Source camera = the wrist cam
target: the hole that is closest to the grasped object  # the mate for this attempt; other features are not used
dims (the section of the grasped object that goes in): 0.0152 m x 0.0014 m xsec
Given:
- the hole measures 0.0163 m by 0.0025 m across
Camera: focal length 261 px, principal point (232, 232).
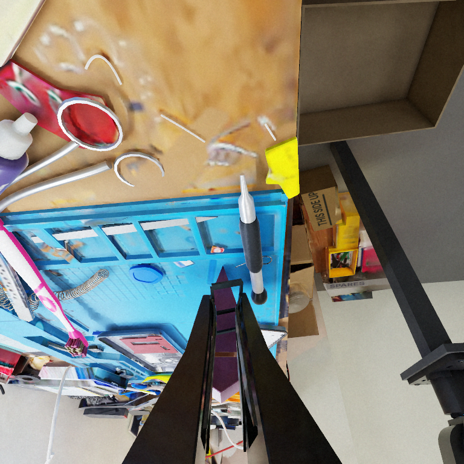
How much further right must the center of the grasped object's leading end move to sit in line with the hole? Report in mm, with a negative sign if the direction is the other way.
-3.6

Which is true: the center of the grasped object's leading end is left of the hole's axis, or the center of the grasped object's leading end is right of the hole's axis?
right

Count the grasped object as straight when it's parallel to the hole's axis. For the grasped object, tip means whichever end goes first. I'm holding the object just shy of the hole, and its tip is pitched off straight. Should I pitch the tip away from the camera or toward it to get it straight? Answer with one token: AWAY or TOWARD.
AWAY

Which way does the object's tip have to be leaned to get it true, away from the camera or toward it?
Away

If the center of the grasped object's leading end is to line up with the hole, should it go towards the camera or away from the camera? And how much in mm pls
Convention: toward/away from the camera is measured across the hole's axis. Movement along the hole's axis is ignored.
2.5 mm towards

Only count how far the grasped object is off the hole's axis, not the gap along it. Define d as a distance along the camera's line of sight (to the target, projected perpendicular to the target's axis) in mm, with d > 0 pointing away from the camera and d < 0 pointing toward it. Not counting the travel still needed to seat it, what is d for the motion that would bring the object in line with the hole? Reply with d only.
-2.5

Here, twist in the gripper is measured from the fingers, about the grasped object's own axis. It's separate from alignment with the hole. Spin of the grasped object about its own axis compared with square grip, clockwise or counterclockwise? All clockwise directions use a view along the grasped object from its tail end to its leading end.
counterclockwise

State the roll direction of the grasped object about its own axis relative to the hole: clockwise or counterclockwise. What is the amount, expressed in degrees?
15° counterclockwise

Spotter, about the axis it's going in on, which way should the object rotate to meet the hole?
Clockwise

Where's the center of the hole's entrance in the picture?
(221, 354)

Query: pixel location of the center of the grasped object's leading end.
(227, 331)

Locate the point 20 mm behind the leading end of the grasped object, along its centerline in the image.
(227, 302)

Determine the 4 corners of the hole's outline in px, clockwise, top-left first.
(207, 352), (234, 352), (234, 356), (207, 356)

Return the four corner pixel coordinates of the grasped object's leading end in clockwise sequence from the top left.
(213, 333), (239, 328), (240, 330), (214, 335)

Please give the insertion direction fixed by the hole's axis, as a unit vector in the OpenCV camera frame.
[-0.02, 0.64, 0.76]

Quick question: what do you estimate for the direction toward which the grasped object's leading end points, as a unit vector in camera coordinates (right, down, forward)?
[-0.01, 0.89, 0.46]

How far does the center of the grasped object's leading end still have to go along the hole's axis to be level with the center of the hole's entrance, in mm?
32.0 mm

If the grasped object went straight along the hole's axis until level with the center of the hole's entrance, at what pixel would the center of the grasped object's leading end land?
(226, 350)

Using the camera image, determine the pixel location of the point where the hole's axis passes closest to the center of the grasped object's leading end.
(220, 336)

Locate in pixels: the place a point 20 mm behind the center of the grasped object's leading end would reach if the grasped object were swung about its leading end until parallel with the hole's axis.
(227, 316)
